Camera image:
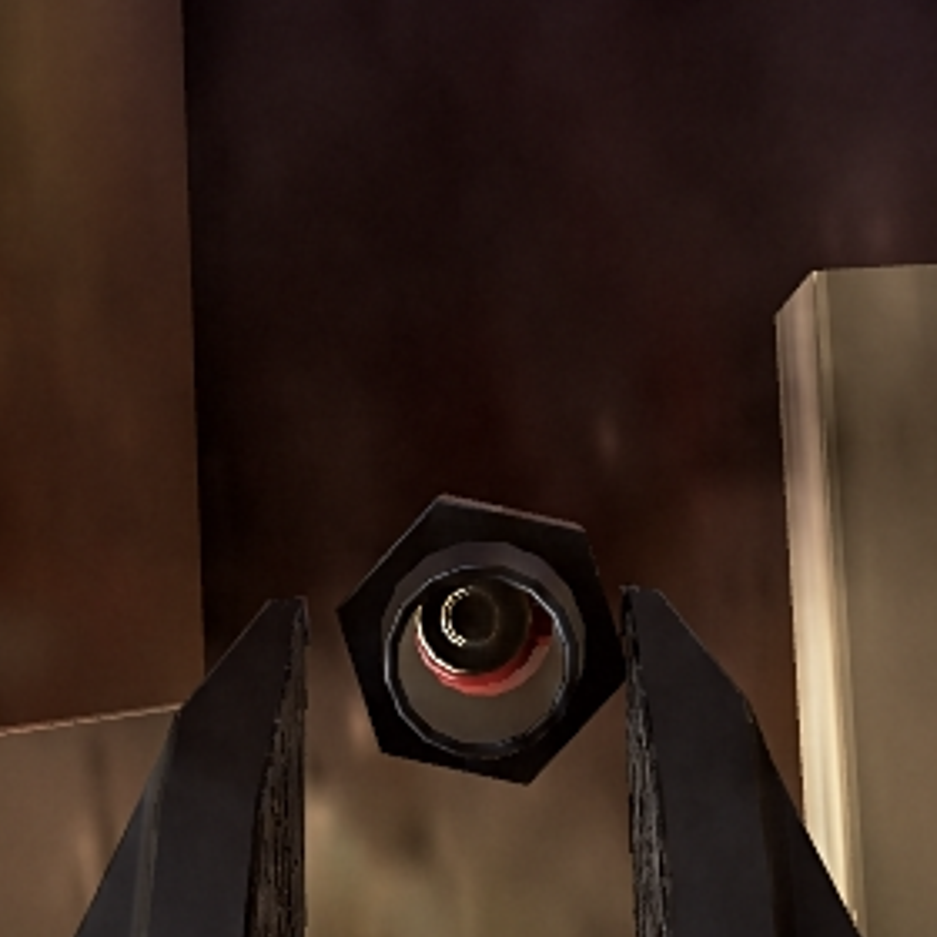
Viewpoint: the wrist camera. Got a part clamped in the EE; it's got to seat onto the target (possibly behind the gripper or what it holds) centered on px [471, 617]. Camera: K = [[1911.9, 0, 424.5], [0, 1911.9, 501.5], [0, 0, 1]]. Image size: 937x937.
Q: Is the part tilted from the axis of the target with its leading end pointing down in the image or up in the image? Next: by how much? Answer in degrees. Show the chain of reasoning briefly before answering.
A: Leading end at (483, 625)
30 mm back along its center line: (481, 662)
If it were straight, that would be at (475, 626)
The difference has a component of 35.8 px down in the image
At about 13.36 px/mm, that's 35.8 / 13.36 = 2.7 mm
Its back end leans asin(2.7 / 30) = 5° that way, so its leading end points up in the image
Final answer: 5 degrees up
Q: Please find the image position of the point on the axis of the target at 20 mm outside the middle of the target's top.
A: (465, 617)
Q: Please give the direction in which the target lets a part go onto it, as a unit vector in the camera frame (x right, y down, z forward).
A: [0.05, 0.06, 1.00]
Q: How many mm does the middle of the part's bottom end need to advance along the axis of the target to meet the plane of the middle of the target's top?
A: Can't tell exactly from nearly end-on: about 0 to 7 mm. A look from the side would settle it.
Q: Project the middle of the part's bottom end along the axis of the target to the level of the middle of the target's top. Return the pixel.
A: (484, 624)
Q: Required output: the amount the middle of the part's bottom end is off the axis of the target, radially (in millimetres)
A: 1.3
